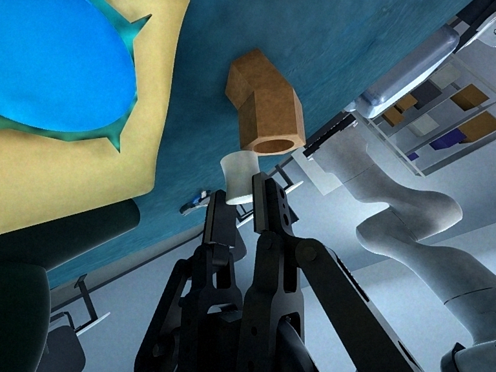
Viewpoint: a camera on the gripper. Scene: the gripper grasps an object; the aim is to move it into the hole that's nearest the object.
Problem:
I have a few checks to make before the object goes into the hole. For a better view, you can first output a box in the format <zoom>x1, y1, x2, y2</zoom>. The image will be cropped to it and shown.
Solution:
<zoom>140, 100, 330, 290</zoom>
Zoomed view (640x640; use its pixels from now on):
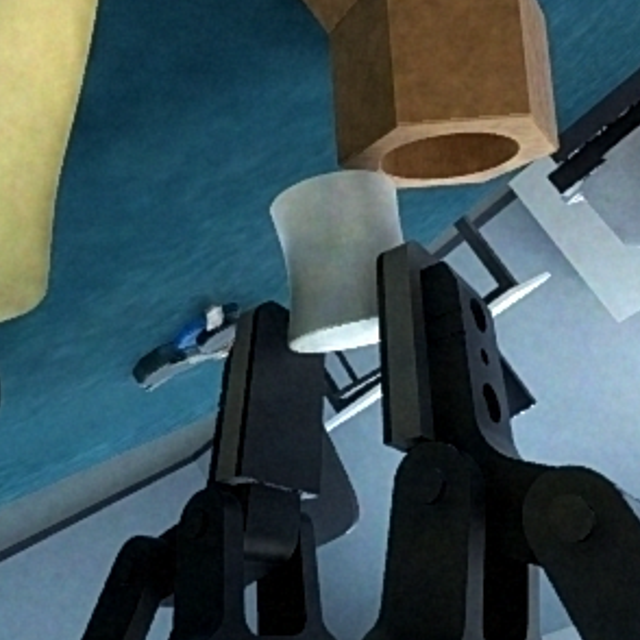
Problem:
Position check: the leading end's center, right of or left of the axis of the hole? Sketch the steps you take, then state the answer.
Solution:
Leading end at [333, 202], hole at [448, 158]
Gap along the axis ≈ 8.8 mm
Pushed straight in, it lands at [331, 163]
Its miss has a component of 117.0 px left
Scale that way ≈ 4.41 px/mm
Offset = 117.0 / 4.41 = 26.5 mm
Final answer: left
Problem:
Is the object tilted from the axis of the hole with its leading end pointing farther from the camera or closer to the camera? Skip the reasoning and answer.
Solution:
farther
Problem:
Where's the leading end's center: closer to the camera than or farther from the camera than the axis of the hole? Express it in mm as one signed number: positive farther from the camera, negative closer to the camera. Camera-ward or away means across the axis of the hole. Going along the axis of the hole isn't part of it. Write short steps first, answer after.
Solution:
Leading end at [333, 202], hole at [448, 158]
Gap along the axis ≈ 8.8 mm
Pushed straight in, it lands at [331, 163]
Its miss has a component of 5.9 px closer to the camera
Scale that way ≈ 1.41 px/mm
Offset = 5.9 / 1.41 = 4.2 mm
Final answer: -4.2
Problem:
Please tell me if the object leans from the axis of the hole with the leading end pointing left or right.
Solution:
left
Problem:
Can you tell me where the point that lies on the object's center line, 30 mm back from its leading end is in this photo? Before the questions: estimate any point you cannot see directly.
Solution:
[362, 331]
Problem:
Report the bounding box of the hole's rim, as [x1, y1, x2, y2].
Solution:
[379, 132, 519, 179]
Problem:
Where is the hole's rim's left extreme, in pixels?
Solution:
[379, 165]
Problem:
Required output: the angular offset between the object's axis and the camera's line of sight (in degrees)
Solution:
66°
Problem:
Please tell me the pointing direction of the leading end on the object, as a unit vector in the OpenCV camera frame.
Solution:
[-0.21, -0.95, 0.25]
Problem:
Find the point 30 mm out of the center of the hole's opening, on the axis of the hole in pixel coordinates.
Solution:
[459, 288]
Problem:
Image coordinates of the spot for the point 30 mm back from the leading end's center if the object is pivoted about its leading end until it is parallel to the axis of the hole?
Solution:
[342, 336]
